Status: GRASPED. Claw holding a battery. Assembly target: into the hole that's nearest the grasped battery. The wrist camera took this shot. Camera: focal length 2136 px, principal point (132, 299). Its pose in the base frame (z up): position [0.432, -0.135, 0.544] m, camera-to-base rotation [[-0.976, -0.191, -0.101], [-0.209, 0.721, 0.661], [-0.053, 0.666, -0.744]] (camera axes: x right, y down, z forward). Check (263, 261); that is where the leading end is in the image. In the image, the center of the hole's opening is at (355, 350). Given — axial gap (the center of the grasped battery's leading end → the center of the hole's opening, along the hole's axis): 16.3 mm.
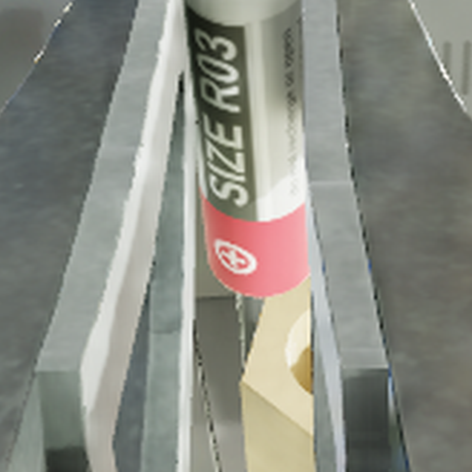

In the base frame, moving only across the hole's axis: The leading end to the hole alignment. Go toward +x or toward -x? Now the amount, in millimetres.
-x, 8 mm

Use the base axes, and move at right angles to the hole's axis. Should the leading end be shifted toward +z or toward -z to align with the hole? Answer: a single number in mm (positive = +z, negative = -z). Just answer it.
-1

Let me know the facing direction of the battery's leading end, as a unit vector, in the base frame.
[-0.28, 0.92, -0.26]

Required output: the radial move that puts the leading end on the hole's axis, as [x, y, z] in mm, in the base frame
[-8.1, -2.6, -0.7]

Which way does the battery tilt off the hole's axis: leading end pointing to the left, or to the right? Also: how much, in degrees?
0°

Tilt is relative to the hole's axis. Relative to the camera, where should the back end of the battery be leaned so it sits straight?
Away from the camera

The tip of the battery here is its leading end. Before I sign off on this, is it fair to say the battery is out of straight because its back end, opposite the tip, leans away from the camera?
No

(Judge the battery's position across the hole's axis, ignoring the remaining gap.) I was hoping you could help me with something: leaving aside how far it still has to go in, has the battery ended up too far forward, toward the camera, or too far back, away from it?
forward

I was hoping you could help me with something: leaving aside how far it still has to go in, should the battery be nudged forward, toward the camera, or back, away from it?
back

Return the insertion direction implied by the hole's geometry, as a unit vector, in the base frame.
[-0.28, 0.93, -0.23]

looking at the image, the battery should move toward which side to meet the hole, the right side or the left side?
the right side

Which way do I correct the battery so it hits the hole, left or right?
right
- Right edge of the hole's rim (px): (425, 348)
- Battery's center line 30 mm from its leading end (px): (248, 55)
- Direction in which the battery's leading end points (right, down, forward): [0.09, 0.54, 0.84]
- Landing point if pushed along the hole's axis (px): (269, 358)
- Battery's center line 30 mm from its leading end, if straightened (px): (250, 44)
